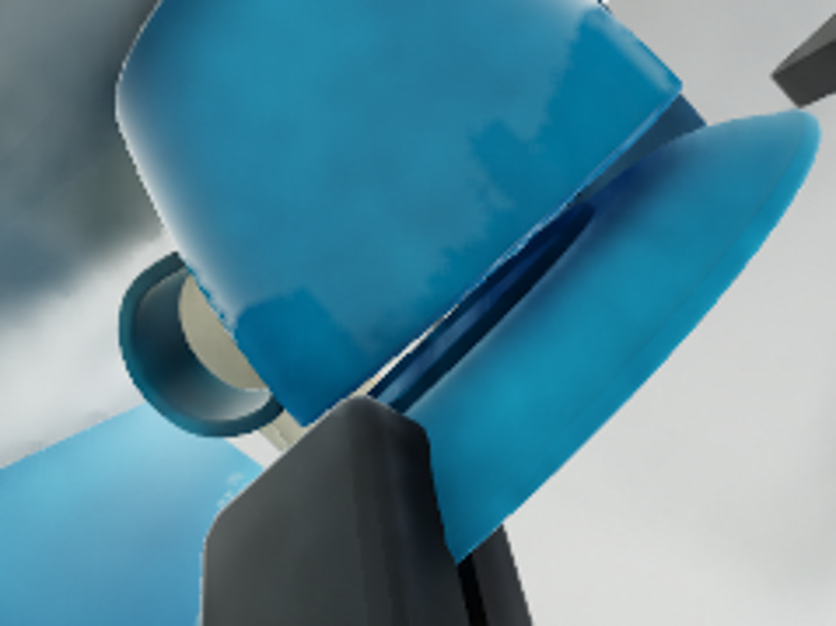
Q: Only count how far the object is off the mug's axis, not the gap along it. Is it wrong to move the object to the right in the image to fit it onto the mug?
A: No

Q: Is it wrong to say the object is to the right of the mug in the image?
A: Yes

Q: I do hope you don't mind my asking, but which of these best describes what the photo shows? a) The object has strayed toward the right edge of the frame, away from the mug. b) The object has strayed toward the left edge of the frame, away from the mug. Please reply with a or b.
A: b

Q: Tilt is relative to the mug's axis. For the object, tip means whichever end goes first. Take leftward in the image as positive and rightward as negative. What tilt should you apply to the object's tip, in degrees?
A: -2°
